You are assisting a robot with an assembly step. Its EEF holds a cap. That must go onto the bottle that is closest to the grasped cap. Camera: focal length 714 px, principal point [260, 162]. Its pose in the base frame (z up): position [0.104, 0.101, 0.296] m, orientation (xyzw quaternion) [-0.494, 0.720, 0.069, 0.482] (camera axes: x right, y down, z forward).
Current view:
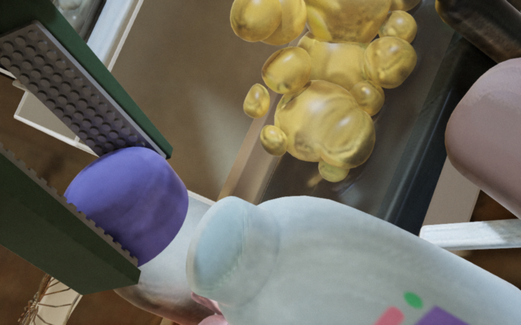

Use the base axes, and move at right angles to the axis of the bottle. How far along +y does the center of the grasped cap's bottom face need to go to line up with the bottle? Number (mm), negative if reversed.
-3.5

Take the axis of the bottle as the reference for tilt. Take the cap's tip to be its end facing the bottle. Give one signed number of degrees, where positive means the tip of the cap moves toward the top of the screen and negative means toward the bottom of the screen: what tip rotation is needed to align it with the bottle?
20

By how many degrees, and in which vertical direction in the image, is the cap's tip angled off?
20° down

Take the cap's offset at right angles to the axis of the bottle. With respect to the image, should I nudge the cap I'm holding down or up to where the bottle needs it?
up

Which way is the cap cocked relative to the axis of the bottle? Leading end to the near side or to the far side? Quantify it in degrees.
far side, 19 deg

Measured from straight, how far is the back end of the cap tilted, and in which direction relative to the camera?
19°, toward the camera

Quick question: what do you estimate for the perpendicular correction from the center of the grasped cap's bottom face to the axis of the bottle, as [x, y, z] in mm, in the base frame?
[0.4, -3.5, 0.0]

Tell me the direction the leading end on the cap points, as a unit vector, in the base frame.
[-0.08, 0.45, -0.89]

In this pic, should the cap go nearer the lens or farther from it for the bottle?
Nearer

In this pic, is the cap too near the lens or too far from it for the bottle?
Too far

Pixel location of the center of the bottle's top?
[216, 245]

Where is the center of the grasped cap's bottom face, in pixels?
[133, 220]

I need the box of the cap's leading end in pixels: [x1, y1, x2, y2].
[79, 171, 189, 273]

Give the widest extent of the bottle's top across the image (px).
106 px

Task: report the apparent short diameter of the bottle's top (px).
55 px

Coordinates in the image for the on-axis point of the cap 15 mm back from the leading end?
[110, 194]

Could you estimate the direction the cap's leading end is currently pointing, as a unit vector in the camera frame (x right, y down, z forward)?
[0.39, 0.62, 0.68]

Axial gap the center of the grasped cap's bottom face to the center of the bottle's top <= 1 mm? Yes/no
no

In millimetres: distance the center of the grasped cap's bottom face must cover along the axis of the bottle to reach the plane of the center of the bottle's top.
32.6 mm

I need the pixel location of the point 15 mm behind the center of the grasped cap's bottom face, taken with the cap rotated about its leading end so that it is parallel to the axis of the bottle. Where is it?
[94, 204]

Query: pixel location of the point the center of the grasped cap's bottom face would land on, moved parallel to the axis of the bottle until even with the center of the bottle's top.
[210, 250]
